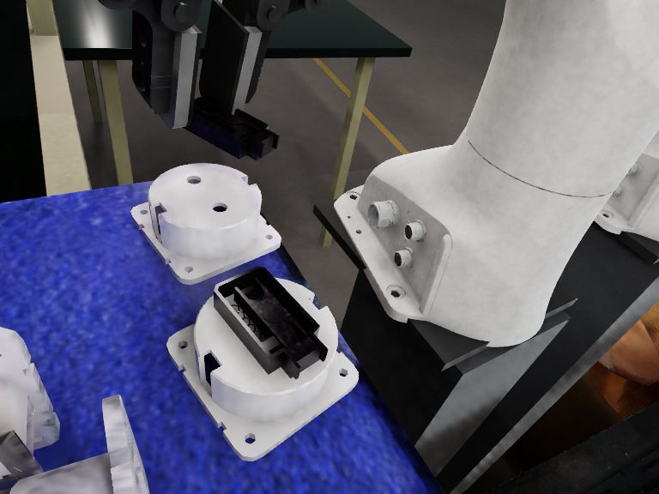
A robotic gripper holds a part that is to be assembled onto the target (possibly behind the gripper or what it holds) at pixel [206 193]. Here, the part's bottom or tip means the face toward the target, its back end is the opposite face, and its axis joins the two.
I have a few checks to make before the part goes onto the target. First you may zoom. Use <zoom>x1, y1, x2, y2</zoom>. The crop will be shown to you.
<zoom>100, 70, 330, 300</zoom>
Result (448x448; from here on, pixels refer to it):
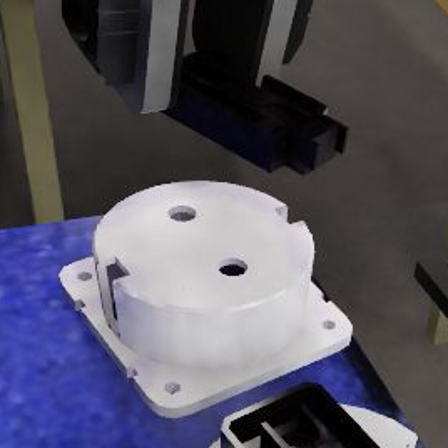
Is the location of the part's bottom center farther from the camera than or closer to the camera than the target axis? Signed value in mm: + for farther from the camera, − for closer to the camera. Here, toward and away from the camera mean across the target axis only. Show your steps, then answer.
Bottom at (247, 128), target at (206, 239)
Gap along the axis ≈ 18.0 mm
Pushed straight on, it lands at (245, 206)
Its miss has a component of 34.5 px farther from the camera
Scale that way ≈ 2.97 px/mm
Offset = 34.5 / 2.97 = 11.6 mm
Answer: +11.6
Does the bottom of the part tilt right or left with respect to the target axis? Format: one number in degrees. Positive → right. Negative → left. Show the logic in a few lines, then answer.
Bottom at (247, 128)
10 mm back along its center line: (252, 80)
If it were straight, that would be at (248, 80)
The difference has a component of 4.4 px right
At about 5.57 px/mm, that's 4.4 / 5.57 = 0.8 mm
Its back end leans asin(0.8 / 10) = 5° that way, so its bottom points left
Answer: -5
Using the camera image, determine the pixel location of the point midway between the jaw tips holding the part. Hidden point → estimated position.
(186, 46)
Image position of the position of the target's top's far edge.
(208, 179)
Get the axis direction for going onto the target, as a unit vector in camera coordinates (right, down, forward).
[-0.17, 0.72, 0.67]
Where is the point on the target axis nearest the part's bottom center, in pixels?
(205, 159)
